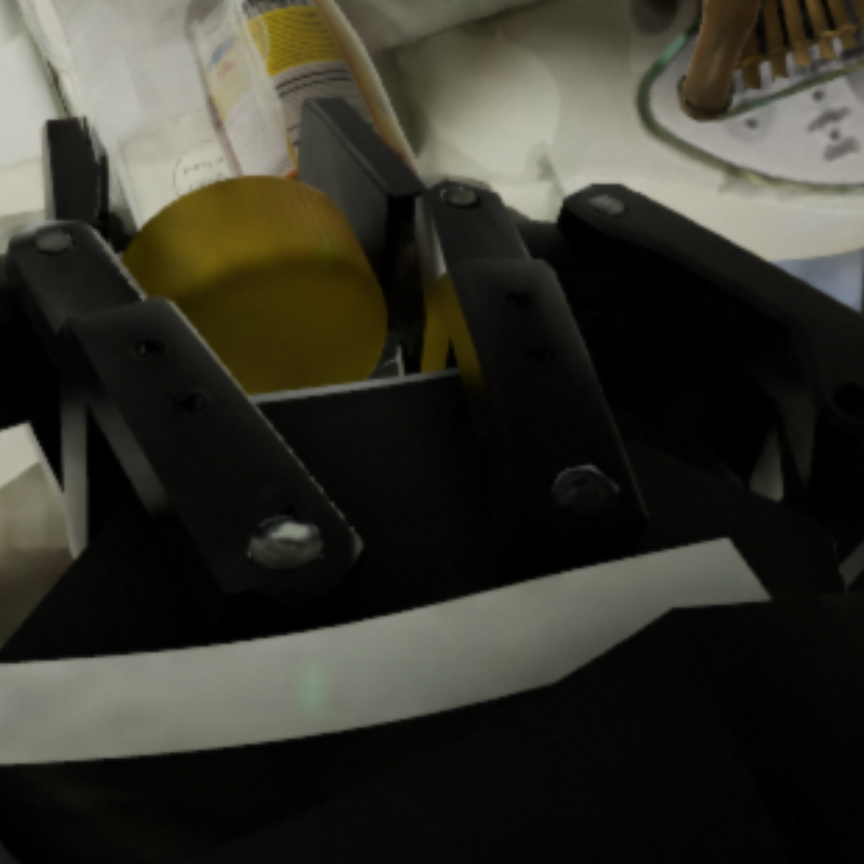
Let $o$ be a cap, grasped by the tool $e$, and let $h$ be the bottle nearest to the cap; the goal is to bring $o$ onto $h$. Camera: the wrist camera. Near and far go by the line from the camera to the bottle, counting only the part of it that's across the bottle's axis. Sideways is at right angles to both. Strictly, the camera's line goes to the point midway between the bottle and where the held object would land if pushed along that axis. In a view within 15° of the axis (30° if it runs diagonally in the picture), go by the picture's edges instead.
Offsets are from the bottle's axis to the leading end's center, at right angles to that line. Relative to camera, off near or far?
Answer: Far
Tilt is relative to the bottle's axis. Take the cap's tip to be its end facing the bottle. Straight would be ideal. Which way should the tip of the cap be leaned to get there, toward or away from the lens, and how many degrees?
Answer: Toward the lens, 17.5°
